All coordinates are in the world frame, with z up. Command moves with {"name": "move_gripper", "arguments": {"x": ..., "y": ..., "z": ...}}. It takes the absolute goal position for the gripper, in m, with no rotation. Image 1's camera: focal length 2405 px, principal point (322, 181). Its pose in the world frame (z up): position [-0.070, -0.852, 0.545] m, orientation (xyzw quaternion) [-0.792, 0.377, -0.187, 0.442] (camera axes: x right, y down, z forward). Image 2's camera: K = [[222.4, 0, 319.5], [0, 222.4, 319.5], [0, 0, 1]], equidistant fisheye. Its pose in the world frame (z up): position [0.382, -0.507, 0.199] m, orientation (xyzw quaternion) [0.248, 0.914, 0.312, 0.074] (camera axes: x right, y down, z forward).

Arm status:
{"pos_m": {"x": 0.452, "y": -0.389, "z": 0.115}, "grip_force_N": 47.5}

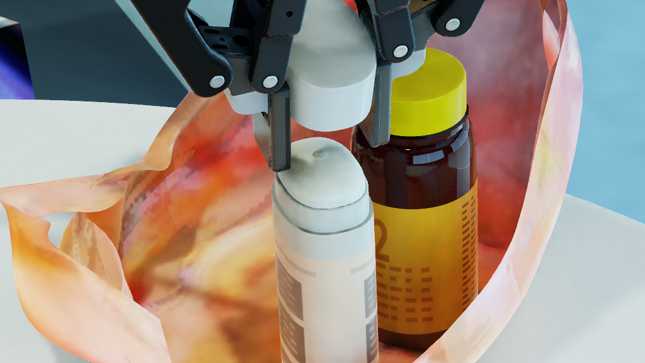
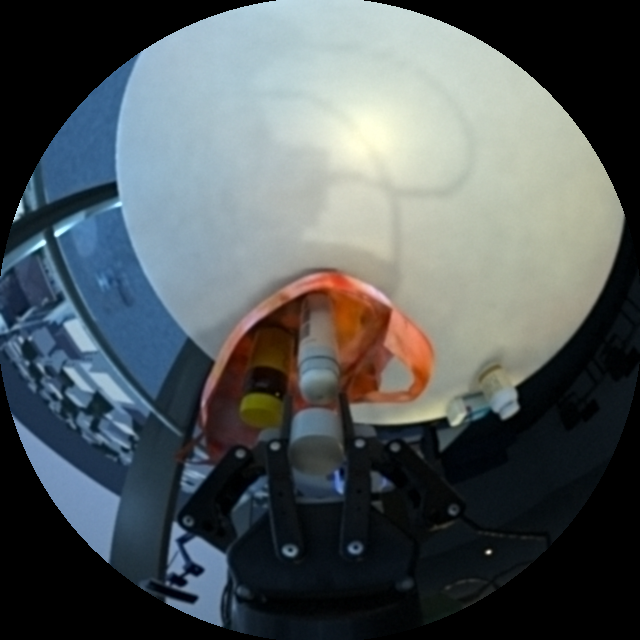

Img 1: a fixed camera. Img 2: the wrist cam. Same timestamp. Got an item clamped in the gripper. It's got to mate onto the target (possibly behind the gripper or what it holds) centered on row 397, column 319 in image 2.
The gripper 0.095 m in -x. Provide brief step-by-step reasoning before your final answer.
Now at {"x": 0.452, "y": -0.389, "z": 0.115}
Move by {"x": -0.095, "y": 0.000, "z": 0.000}
x: 0.452 - 0.095 = 0.357
y: -0.389 + 0.000 = -0.389
z: 0.115 + 0.000 = 0.115
Answer: {"name": "move_gripper", "arguments": {"x": 0.357, "y": -0.389, "z": 0.115}}
